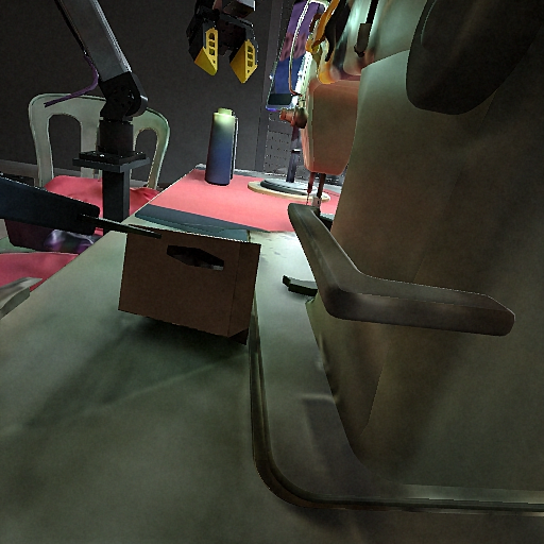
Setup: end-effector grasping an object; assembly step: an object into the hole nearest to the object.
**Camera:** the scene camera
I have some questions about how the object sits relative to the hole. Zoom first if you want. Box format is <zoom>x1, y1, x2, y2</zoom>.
<zoom>0, 40, 310, 350</zoom>
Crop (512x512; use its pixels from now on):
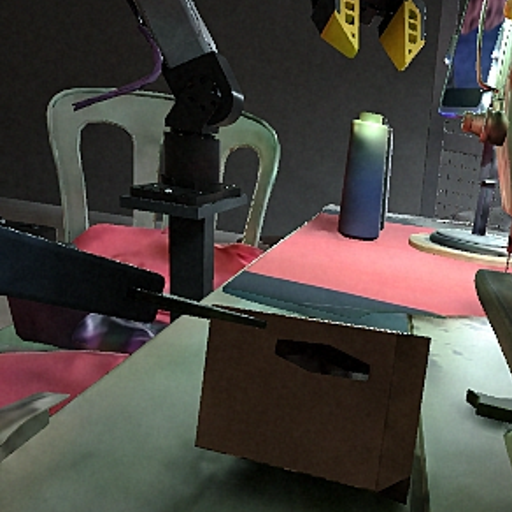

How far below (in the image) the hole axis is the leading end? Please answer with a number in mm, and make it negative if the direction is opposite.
-7

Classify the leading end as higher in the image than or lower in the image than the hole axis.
Higher

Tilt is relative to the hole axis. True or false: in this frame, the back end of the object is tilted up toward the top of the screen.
True

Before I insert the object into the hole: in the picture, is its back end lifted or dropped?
Lifted

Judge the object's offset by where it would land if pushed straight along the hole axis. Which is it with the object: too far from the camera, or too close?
Too far from the camera, 1 mm.

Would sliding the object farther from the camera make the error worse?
Yes

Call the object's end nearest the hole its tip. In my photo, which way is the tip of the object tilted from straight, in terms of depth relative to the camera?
Toward the camera

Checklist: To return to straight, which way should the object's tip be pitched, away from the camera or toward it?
The tip should be pitched 4° away from the camera.

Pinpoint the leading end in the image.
[238, 320]

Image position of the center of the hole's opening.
[321, 358]

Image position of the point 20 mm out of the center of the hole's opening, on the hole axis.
[273, 357]

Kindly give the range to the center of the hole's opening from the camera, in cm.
14.8 cm

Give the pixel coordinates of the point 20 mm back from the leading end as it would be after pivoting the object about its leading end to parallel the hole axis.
[160, 311]

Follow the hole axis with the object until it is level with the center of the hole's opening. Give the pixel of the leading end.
[317, 329]
